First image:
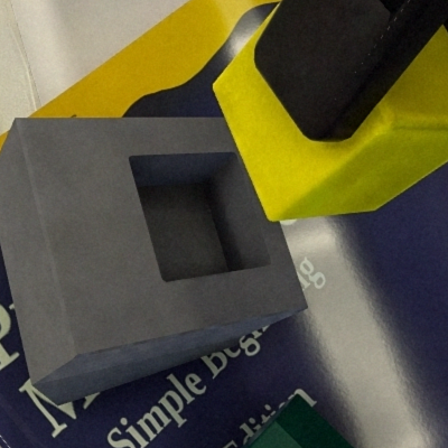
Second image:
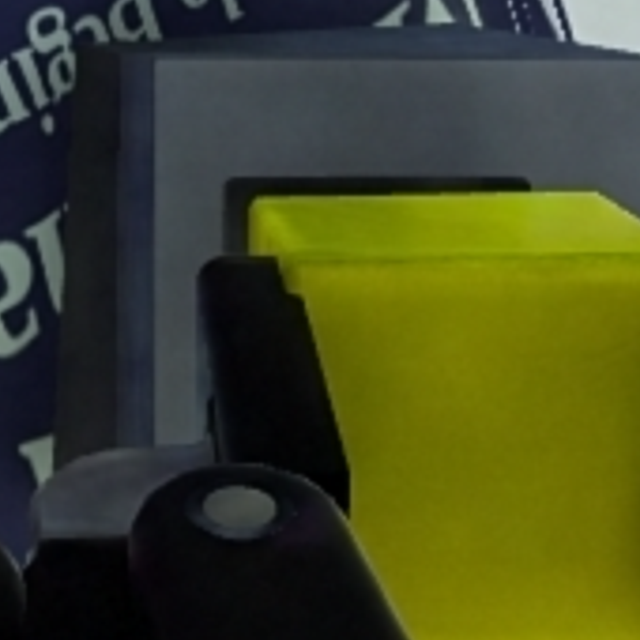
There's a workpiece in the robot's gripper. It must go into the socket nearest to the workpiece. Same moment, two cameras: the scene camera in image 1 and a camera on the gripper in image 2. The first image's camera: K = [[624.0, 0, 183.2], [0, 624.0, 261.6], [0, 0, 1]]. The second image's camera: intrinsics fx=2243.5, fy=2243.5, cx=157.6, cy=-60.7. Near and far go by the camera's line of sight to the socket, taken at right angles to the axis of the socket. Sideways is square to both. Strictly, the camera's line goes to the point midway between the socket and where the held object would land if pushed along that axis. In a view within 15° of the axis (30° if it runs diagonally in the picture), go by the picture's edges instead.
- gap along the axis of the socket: 31.9 mm
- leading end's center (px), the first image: [294, 151]
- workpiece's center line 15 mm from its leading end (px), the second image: [459, 413]
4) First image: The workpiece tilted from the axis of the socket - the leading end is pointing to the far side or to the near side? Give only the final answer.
near side
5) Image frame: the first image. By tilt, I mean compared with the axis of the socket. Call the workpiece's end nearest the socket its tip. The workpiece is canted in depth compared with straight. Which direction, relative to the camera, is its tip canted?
Toward the camera
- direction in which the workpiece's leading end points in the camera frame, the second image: [-0.05, -0.04, 1.00]
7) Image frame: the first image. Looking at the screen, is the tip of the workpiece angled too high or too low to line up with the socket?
Too low
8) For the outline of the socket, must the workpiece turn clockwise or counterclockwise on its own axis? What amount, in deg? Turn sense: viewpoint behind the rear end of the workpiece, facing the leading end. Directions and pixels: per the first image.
1 deg clockwise
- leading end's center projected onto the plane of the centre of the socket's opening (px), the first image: [213, 214]
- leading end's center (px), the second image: [425, 368]
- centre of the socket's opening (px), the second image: [378, 333]
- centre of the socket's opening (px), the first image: [202, 212]
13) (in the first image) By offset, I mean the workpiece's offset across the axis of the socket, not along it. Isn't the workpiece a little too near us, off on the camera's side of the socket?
No
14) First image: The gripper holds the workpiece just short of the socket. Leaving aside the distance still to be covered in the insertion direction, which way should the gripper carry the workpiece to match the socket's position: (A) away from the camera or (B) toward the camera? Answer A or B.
B
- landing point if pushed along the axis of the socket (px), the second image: [349, 323]
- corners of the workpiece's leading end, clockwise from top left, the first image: [208, 85], [317, 91], [374, 212], [267, 224]
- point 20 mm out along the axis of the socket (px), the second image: [426, 361]
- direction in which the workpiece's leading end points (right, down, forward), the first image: [-0.48, 0.42, 0.77]
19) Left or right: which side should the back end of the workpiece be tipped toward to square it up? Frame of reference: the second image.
Right
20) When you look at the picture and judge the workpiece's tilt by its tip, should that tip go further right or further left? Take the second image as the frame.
The tip should go further left.
